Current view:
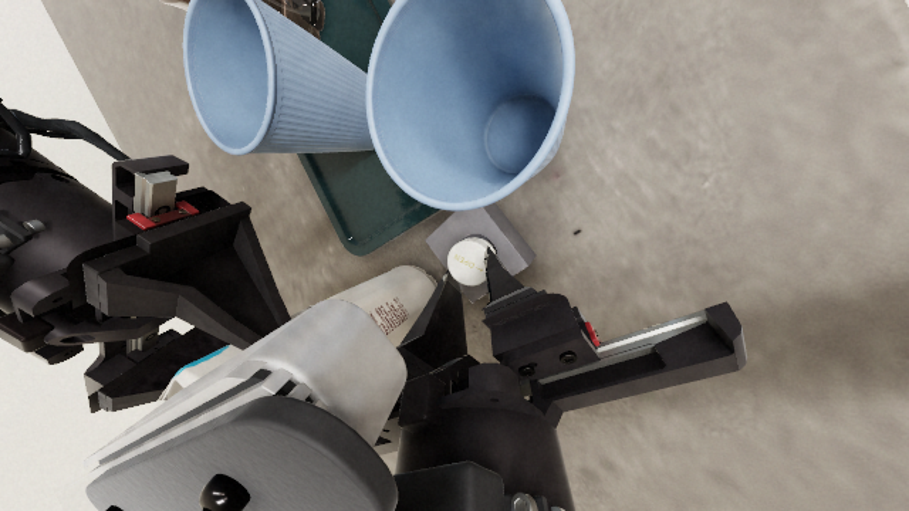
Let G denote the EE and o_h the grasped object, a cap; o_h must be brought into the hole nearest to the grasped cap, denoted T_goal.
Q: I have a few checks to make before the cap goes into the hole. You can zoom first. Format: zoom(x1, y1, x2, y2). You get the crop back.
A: zoom(440, 170, 590, 320)
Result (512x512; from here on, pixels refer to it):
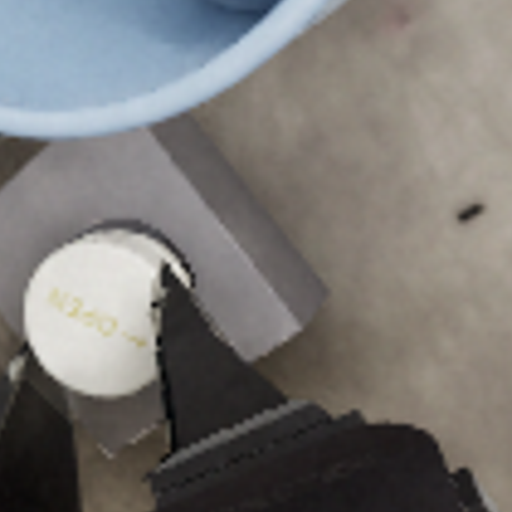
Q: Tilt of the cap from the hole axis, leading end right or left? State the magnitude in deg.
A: left, 6°
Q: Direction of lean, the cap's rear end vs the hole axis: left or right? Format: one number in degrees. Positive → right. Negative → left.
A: 6
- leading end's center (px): [119, 304]
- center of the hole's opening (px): [123, 292]
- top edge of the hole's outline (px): [125, 218]
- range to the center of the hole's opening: 19.8 cm
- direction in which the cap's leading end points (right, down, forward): [0.35, -0.20, 0.91]
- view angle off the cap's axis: 21°
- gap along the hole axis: 0.0101 m
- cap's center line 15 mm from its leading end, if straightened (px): [89, 325]
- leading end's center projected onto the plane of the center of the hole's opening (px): [138, 292]
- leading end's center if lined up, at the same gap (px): [104, 305]
